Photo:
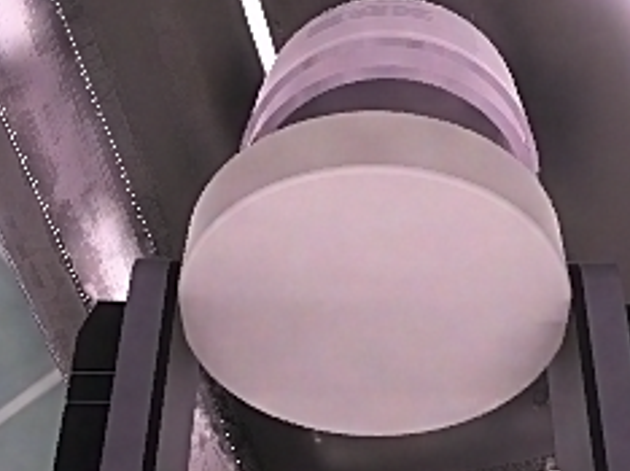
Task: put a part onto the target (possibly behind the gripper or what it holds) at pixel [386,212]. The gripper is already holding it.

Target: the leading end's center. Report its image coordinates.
[372, 260]
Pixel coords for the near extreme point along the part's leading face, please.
[376, 110]
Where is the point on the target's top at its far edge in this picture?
[382, 343]
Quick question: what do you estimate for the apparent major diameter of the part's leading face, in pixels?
372
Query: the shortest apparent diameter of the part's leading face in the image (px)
267
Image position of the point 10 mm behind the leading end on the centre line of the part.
[372, 312]
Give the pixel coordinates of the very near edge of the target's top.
[390, 64]
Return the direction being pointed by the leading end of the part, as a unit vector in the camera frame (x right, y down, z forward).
[0.04, -0.67, 0.74]
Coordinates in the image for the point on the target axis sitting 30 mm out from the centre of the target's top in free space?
[385, 315]
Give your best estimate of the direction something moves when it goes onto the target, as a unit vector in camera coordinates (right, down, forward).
[0.06, -0.43, 0.90]
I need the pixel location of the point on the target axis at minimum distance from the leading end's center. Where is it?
[385, 238]
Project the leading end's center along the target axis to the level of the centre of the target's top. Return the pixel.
[373, 234]
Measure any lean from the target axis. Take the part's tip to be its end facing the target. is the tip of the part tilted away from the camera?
no
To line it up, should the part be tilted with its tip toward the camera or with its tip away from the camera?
Tilt it 17° with its tip away from the camera.
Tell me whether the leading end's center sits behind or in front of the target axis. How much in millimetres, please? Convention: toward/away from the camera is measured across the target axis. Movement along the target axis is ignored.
4 mm behind
